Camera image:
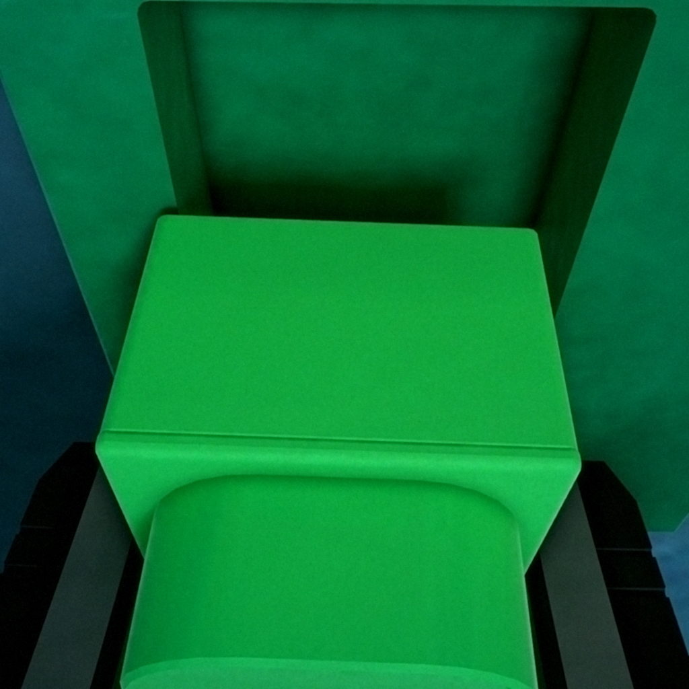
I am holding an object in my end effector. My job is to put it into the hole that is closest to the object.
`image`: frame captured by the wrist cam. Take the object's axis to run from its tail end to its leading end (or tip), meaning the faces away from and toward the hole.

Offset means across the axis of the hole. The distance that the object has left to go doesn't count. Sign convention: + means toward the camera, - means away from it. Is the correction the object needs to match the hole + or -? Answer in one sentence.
The correction is +.
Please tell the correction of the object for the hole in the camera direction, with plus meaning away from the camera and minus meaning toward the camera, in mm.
-15.8 mm
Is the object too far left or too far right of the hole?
left
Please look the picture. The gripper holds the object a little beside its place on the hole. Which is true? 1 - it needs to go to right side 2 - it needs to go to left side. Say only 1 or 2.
1
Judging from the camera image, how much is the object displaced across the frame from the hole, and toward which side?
3.9 mm toward the left
